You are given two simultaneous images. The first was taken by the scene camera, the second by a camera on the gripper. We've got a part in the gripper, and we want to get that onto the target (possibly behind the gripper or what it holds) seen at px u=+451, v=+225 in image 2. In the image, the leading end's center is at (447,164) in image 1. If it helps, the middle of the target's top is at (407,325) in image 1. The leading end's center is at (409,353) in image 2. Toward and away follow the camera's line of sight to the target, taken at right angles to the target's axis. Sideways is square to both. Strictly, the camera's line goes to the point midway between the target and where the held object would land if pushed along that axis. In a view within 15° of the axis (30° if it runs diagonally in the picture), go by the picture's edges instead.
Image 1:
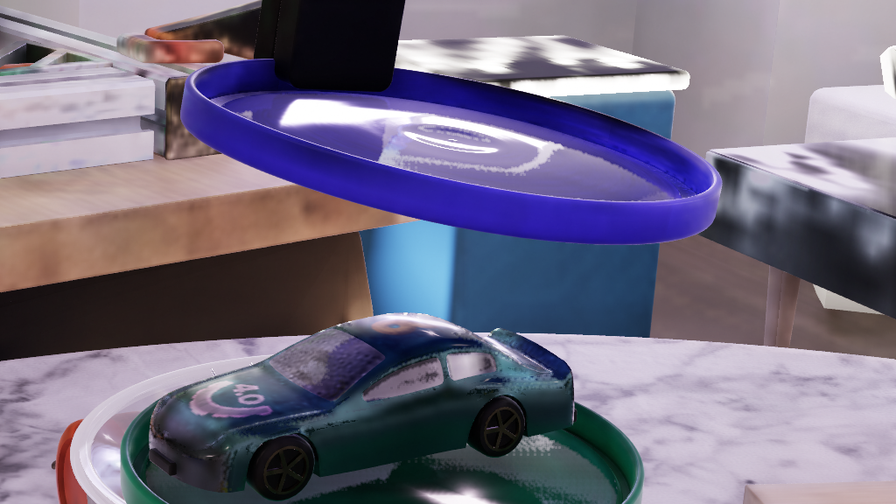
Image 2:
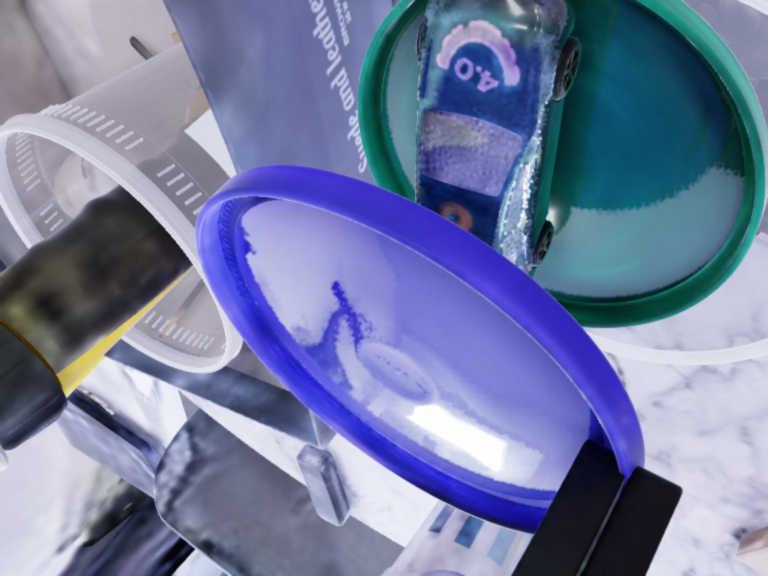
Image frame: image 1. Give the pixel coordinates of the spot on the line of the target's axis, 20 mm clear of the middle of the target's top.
(415,205)
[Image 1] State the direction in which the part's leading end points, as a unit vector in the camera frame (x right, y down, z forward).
[-0.19, 0.95, 0.26]
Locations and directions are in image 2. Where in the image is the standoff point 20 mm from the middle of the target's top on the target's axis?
(398,293)
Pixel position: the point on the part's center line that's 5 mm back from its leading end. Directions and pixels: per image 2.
(393,374)
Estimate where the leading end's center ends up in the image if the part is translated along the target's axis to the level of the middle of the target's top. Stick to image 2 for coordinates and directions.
(471,267)
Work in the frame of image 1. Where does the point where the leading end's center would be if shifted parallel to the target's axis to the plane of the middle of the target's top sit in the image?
(437,310)
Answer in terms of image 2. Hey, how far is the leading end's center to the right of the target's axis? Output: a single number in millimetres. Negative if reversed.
8.1
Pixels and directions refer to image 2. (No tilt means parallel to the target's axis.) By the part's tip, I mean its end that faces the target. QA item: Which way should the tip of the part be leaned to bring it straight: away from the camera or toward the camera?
The tip should be leaned 7° away from the camera.
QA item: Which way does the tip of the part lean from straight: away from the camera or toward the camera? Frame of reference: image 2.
The tip leans 7° toward the camera.
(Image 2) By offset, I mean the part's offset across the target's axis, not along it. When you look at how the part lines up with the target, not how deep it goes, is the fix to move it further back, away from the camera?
No
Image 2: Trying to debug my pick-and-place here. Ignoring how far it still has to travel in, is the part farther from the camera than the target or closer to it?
Farther
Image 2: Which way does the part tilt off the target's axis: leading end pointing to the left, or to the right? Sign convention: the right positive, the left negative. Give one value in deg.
0
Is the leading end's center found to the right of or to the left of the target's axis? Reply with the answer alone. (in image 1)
right
